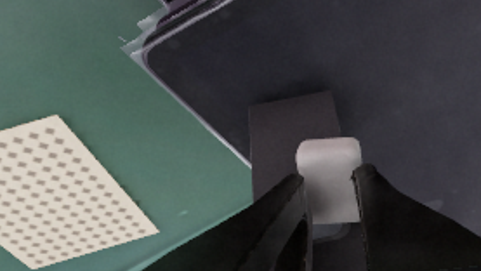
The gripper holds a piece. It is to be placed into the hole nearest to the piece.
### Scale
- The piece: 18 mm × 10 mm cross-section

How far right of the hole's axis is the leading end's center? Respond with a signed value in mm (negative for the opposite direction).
10.0
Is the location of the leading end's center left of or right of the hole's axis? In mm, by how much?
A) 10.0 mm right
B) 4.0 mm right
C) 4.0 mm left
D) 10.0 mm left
A
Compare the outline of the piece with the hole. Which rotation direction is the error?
Clockwise
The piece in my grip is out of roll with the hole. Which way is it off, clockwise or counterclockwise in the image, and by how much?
Clockwise, by 12.3°.
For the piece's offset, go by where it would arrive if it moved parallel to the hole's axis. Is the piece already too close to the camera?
Yes
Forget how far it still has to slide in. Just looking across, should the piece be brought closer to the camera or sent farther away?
farther away
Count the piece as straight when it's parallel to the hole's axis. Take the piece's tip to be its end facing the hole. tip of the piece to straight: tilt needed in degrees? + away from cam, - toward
+18.1°
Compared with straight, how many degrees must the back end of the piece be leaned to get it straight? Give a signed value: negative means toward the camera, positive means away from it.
-18.1°
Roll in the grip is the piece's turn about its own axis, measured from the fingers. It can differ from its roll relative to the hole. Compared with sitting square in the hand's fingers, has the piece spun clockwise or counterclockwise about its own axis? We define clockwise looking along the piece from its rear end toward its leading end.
clockwise
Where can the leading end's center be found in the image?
[338, 216]
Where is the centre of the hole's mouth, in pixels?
[306, 220]
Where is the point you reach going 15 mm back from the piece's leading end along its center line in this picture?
[331, 175]
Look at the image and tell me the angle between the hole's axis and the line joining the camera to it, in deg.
33.8
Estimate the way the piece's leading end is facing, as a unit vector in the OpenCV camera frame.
[0.11, 0.90, 0.43]
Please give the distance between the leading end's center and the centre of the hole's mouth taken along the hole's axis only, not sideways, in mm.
2.3
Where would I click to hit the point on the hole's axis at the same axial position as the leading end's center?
[304, 216]
